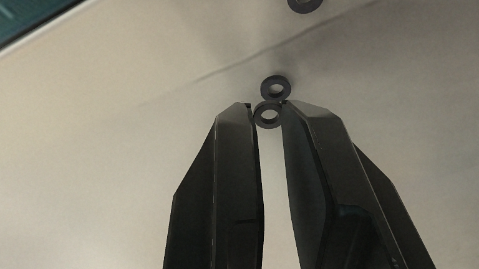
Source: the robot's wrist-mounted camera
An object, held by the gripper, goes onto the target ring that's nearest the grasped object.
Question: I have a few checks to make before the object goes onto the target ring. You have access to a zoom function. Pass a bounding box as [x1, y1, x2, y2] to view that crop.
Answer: [210, 30, 310, 130]
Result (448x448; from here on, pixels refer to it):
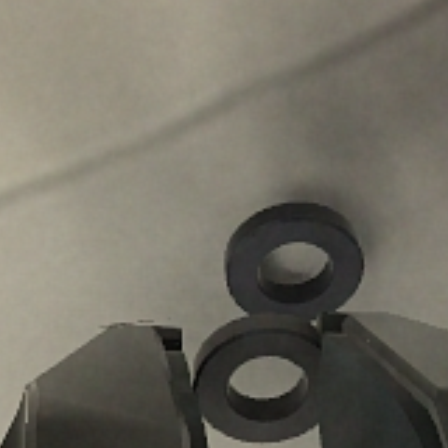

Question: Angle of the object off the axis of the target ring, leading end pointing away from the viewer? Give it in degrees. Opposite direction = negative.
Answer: 4

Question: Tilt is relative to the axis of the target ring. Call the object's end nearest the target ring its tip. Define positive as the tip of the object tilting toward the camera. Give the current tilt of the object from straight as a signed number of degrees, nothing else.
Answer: -4

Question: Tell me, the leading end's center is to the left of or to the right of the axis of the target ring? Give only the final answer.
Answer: Left

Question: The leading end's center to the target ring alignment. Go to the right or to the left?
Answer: Right

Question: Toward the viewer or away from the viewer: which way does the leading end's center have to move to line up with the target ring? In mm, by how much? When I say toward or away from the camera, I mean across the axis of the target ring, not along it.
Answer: 0.1 mm toward

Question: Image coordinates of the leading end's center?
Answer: [264, 369]

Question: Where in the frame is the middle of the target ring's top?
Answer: [295, 274]

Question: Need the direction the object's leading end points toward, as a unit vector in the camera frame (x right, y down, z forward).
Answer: [-0.02, -0.66, 0.75]

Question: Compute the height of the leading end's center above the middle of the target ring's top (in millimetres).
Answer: 9.0

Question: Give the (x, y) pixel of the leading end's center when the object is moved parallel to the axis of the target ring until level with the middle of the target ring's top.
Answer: [251, 282]

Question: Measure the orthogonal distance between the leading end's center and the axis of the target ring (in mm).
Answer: 3.0
